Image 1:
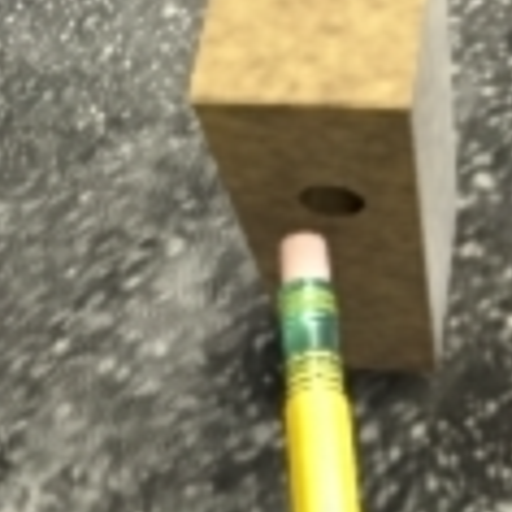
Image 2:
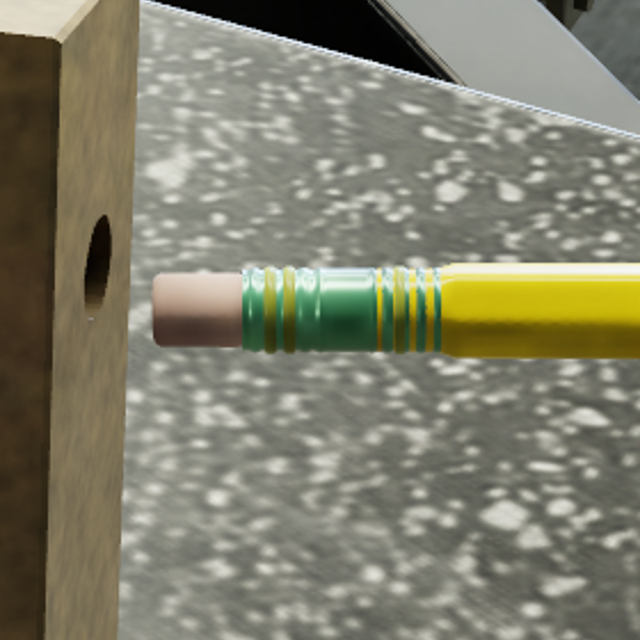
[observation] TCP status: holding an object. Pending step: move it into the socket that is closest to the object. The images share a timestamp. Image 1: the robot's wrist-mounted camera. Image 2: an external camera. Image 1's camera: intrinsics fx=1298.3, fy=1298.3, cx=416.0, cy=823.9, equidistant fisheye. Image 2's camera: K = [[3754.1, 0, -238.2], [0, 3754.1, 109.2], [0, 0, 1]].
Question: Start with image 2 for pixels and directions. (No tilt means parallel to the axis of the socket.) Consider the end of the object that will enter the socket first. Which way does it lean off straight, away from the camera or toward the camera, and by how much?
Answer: Toward the camera, 9.9°
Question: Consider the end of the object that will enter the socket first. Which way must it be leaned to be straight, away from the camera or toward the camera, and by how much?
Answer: Away from the camera, 9.9°
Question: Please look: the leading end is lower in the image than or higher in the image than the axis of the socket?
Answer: lower
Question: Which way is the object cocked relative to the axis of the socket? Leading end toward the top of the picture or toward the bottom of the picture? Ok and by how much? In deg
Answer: down, 7.6°
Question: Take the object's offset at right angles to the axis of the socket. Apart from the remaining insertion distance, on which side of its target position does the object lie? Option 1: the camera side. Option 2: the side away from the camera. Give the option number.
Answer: 1
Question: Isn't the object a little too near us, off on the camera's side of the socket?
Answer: Yes
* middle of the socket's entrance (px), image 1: [331, 200]
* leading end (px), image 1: [302, 242]
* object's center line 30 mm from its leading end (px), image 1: [319, 444]
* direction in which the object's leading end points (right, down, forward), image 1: [-0.10, -0.99, 0.07]
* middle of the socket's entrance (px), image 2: [97, 267]
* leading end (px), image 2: [152, 310]
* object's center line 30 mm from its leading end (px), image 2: [515, 310]
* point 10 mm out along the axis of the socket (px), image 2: [212, 282]
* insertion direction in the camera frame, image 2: [-0.94, -0.11, 0.32]
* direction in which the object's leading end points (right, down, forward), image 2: [-0.99, 0.01, 0.14]
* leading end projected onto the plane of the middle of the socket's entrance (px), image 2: [86, 301]
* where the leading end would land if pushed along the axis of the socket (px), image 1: [307, 205]
